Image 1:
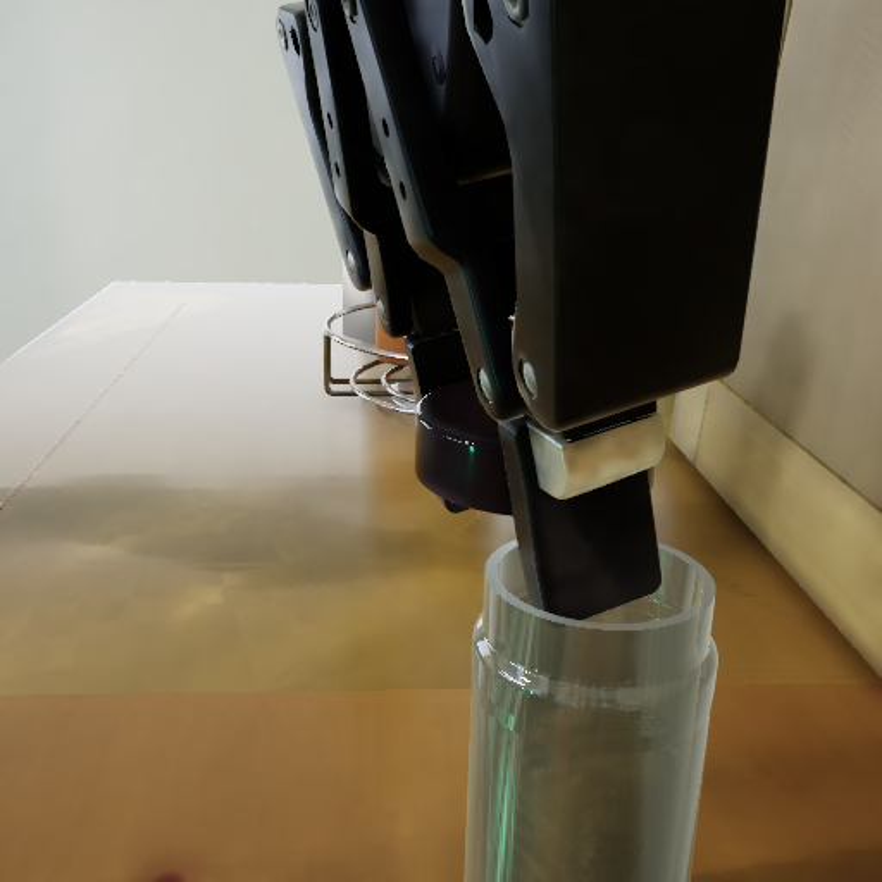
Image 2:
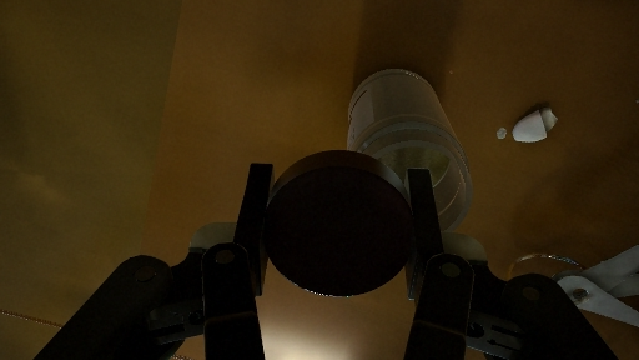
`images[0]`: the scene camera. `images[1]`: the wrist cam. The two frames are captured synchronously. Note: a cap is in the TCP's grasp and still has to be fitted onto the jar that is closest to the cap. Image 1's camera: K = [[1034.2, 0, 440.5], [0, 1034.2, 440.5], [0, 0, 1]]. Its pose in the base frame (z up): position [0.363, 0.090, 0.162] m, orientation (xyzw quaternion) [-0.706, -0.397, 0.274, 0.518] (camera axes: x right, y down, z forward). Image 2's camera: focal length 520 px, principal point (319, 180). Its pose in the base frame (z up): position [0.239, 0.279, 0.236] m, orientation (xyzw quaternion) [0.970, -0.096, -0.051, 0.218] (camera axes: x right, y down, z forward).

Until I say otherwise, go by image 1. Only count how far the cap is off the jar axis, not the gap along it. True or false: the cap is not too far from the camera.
False
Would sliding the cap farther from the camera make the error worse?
Yes
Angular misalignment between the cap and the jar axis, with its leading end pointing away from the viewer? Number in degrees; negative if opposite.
1.2
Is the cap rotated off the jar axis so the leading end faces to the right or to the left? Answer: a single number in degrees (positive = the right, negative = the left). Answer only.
0.3
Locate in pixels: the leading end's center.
(533, 471)
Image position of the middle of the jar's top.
(598, 575)
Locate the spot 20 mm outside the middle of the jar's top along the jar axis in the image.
(607, 463)
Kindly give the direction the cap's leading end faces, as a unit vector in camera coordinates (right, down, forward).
[-0.02, 0.94, 0.33]
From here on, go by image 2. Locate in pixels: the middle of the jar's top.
(411, 196)
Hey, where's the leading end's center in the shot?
(338, 215)
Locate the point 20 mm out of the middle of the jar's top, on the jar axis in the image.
(418, 228)
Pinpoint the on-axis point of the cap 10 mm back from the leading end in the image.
(338, 233)
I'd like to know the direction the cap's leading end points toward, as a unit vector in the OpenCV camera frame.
[0.04, -0.45, 0.89]
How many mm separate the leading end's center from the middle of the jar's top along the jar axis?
11 mm
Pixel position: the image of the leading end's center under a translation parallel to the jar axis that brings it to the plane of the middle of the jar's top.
(339, 199)
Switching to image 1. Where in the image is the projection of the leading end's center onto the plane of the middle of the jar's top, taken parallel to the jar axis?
(530, 524)
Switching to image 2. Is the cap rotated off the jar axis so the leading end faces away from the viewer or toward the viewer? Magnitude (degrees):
0.9 deg toward
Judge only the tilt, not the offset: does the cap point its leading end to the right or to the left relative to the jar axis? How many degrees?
0.8 deg left
